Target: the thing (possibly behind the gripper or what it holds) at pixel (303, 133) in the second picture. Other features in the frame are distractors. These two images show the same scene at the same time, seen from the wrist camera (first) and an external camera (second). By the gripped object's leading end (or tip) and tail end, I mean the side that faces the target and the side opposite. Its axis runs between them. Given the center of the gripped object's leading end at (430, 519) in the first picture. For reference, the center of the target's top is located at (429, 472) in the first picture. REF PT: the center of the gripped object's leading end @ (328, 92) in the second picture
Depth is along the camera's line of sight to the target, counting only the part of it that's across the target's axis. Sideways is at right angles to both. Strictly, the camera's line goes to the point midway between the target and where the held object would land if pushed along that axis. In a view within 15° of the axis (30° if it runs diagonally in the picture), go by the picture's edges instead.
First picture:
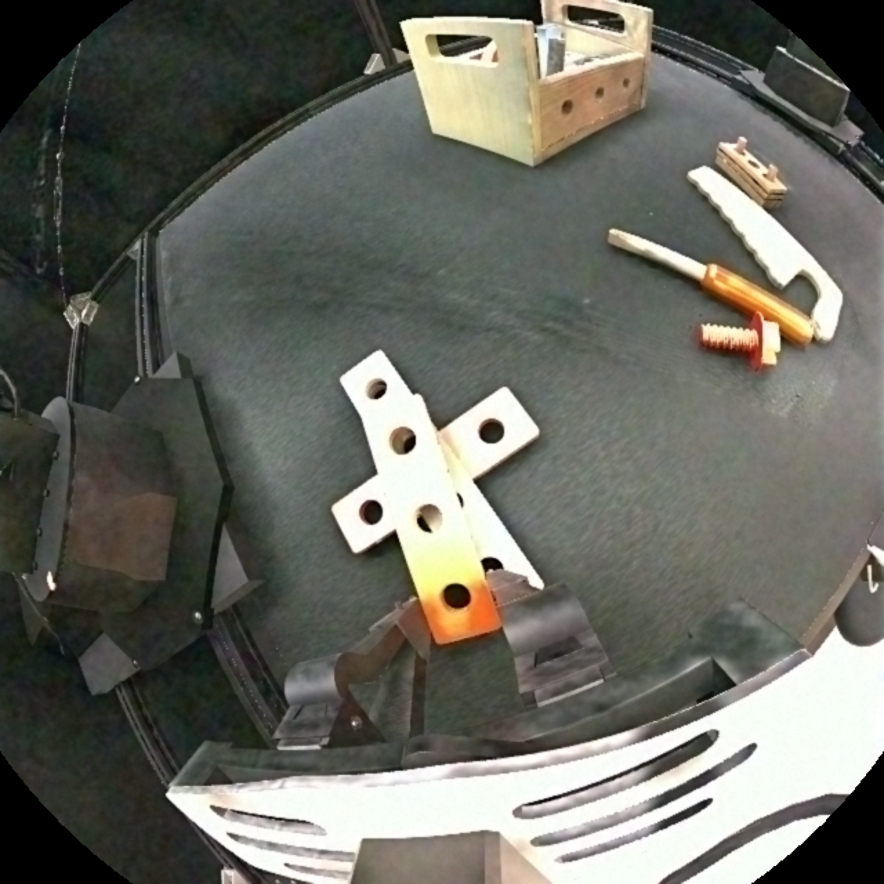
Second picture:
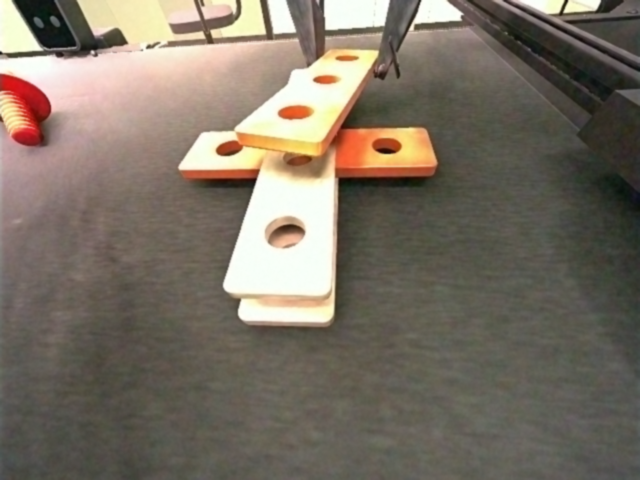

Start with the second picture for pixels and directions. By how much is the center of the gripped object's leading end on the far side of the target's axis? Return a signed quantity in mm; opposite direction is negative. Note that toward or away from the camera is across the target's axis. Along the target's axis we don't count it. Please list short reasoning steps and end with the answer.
The second picture: leading end at (328, 92), target at (303, 133)
The first picture: leading end at (430, 519), target at (429, 472)
Let g be the gap along the axis, d the offset away from the second picture's camera, and s the offset to the right in the second picture
s ≈ 12.4 mm
In the second picture it looks 15.5 mm out along the axis: 0.87 g + 0.49 d - 0.03 s = 15.5
In the first picture it looks -12.5 mm out along the axis: 0.3 g - 0.93 d + 0.21 s = -12.5
Solving: g = 7.7 mm, d = 18.7 mm
Final answer: 18.7

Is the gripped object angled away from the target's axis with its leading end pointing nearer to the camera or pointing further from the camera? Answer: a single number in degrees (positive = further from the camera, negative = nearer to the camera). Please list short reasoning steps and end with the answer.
If it were straight, the gripped object would be seen about 68° from end-on
It's seen about 73° from end-on
Its tail end leans 73 - 68 = 5° further from the camera, so its leading end points nearer to the camera
Final answer: -5

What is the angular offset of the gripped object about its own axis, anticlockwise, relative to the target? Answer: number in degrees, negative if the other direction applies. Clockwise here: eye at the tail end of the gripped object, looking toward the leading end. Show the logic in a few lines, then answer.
Across its leading end, its midline runs from (297, 89) to (360, 94)
Matched to the target, that would run from (295, 92) to (361, 91)
So it's rolled about 15° clockwise
Final answer: -15
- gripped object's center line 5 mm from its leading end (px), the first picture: (427, 519)
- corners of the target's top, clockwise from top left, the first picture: (337, 378), (380, 347), (547, 588), (492, 624)
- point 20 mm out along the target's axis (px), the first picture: (418, 463)
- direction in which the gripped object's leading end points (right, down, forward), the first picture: [0.18, 0.18, 0.97]
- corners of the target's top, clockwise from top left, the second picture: (292, 69), (338, 66), (332, 296), (218, 293)
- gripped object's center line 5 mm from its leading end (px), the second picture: (328, 79)
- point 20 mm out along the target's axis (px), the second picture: (296, 80)
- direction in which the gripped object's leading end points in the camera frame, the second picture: [0.04, 0.65, 0.76]
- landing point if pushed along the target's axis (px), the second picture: (328, 109)
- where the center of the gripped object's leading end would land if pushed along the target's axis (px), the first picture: (434, 520)

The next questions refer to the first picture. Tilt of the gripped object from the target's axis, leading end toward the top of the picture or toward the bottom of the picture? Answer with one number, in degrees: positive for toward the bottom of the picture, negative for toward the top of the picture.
-3

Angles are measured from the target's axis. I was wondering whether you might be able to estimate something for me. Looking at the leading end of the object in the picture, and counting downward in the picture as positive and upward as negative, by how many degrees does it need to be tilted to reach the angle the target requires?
+3°

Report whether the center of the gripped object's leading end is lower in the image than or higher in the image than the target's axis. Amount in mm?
lower, 18.8 mm
